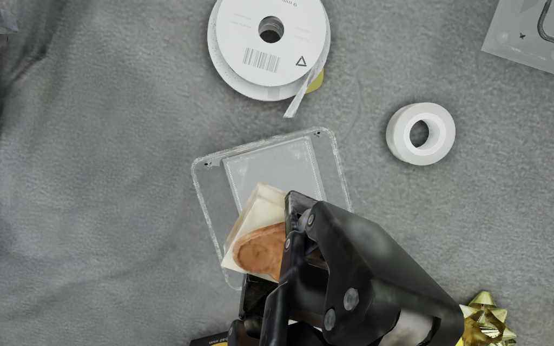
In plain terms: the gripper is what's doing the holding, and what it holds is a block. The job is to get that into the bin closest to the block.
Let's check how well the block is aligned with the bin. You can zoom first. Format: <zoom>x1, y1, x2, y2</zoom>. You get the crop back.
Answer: <zoom>20, 6, 360, 346</zoom>
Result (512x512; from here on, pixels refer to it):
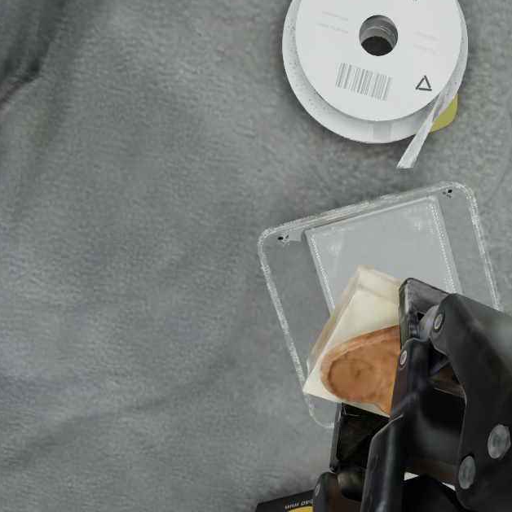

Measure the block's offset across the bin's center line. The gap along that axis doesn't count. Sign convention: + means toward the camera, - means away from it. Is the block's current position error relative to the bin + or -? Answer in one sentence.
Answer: The error is -.

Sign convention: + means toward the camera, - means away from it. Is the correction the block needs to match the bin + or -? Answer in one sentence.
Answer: The correction is +.

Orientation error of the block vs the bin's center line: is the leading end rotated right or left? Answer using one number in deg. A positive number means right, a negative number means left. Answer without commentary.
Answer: 0

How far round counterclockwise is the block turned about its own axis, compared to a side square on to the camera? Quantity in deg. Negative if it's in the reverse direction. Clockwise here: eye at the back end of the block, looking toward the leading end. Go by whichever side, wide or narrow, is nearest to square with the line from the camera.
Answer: -29

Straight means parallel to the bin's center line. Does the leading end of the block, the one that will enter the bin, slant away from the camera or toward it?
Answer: toward

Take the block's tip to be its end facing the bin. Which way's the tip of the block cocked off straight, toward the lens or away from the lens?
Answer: Toward
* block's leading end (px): (390, 335)
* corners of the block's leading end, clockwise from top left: (358, 262), (477, 309), (417, 396), (306, 359)
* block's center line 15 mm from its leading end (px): (391, 361)
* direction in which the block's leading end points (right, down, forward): [-0.04, -0.49, 0.87]
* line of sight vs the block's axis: 39 deg
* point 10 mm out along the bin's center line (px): (389, 316)
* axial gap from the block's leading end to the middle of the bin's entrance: 33 mm
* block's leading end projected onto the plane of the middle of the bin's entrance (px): (388, 312)
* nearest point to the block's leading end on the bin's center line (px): (390, 332)
